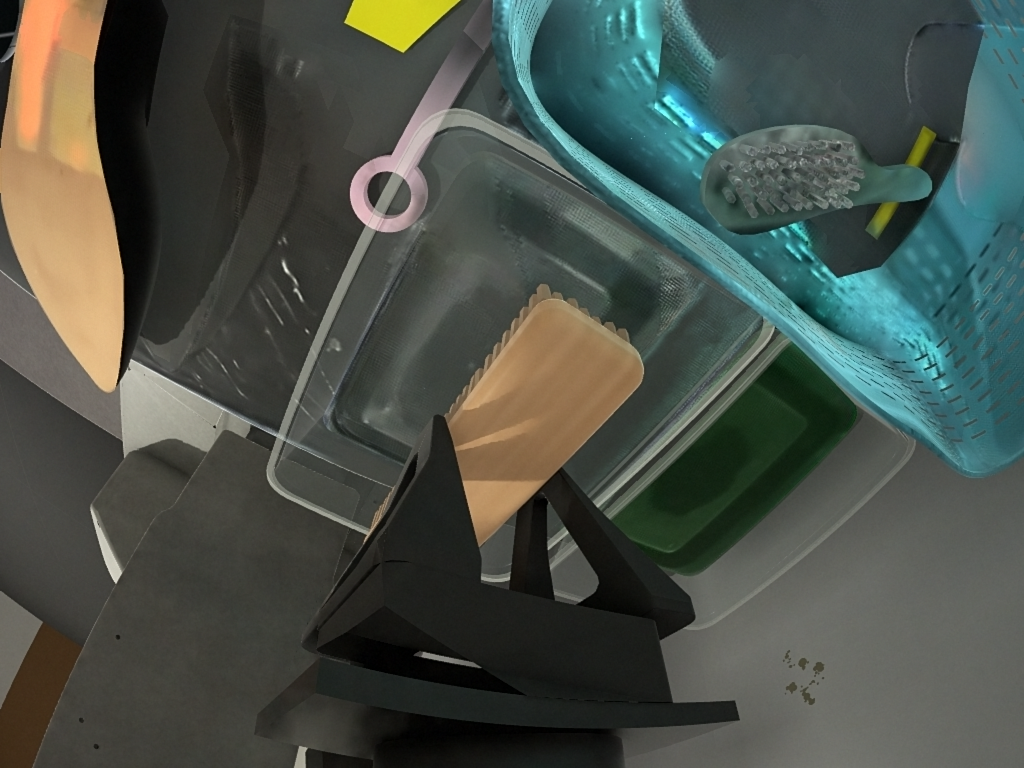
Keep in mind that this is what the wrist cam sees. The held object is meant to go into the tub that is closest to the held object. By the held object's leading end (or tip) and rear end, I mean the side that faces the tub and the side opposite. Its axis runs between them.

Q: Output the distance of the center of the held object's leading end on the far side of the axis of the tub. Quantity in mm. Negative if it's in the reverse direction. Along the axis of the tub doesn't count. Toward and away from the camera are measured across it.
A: +7.1
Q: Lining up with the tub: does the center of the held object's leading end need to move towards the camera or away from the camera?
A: Towards
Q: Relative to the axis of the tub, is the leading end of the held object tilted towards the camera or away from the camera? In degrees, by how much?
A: Away, 1°
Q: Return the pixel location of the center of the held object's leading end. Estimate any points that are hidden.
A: (480, 439)
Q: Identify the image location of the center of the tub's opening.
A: (480, 420)
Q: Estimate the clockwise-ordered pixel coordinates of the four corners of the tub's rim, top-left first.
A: (450, 91), (779, 324), (499, 585), (266, 484)
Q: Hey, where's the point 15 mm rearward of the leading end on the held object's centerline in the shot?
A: (475, 467)
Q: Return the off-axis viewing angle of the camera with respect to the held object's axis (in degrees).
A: 40°
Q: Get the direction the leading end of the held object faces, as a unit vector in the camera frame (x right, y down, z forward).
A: [0.05, -0.55, 0.83]
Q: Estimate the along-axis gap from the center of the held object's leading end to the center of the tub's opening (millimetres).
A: 2.6 mm
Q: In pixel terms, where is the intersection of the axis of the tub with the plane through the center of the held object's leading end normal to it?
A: (480, 424)
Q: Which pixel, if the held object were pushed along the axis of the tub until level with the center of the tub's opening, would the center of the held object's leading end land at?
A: (480, 434)
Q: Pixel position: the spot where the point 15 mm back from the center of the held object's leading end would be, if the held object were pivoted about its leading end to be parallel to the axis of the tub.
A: (476, 467)
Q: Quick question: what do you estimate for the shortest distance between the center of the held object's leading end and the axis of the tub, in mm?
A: 7.1 mm
